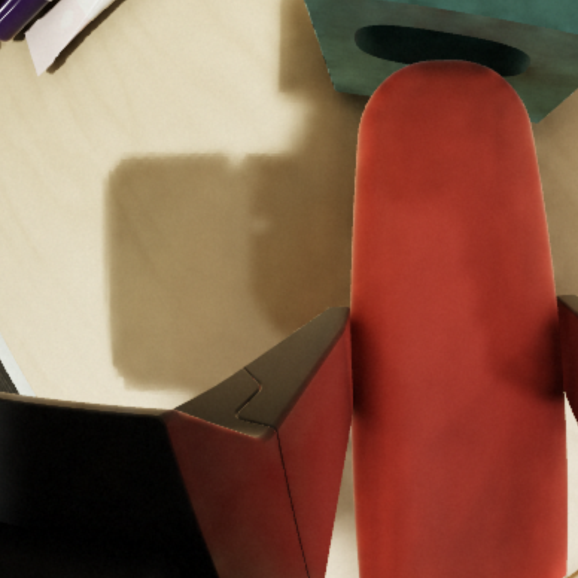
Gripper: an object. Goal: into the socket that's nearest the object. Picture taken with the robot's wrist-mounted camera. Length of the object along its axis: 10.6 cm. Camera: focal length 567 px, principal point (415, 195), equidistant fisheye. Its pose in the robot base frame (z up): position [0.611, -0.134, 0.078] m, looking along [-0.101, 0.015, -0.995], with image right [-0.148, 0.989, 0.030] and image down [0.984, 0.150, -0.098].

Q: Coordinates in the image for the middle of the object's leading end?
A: (441, 67)
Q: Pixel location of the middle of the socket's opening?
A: (441, 52)
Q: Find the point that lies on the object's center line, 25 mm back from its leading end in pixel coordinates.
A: (447, 186)
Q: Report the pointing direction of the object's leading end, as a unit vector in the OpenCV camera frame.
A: [-0.04, -0.98, 0.17]
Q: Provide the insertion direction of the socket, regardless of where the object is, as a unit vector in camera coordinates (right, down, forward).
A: [0.15, -0.98, 0.10]
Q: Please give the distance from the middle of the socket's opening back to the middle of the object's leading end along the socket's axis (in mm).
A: 3
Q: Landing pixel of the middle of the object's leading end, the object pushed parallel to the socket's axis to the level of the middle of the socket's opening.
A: (442, 56)
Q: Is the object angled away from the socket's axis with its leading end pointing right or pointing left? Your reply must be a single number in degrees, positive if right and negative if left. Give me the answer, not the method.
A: -11
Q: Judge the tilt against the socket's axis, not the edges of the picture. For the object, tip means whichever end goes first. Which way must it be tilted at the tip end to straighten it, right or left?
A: right
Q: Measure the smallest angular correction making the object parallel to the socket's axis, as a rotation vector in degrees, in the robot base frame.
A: [0, 4, -11]
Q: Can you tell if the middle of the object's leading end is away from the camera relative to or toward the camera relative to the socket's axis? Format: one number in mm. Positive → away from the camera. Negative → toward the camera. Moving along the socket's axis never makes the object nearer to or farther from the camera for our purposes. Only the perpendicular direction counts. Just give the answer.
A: 2
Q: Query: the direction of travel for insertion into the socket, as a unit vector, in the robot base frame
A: [-1.00, 0.00, 0.00]
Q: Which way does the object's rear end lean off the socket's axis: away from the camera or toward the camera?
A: toward
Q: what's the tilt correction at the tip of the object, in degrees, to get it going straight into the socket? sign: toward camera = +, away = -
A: +4°
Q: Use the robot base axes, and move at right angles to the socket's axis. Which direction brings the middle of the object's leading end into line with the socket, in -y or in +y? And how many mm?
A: 0 mm
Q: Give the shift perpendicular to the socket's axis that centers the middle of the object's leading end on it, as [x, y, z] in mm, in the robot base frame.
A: [0.0, -0.3, 2.1]
